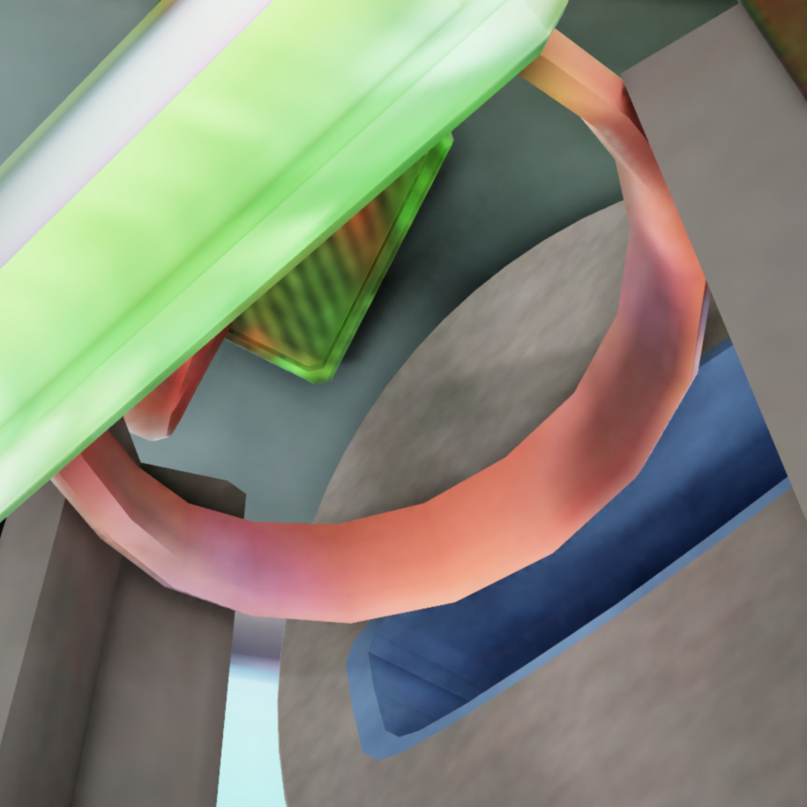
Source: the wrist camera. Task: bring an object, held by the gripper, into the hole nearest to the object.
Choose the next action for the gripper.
Swing the object's back end 6° down in the image and 3° closer to the camera, pivoting on its leading end. Then guide it straight in.
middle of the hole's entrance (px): (581, 535)
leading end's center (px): (540, 510)
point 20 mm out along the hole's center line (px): (436, 432)
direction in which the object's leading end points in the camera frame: [0.65, 0.60, 0.46]
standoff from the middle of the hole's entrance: 6.7 mm
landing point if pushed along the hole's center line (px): (585, 542)
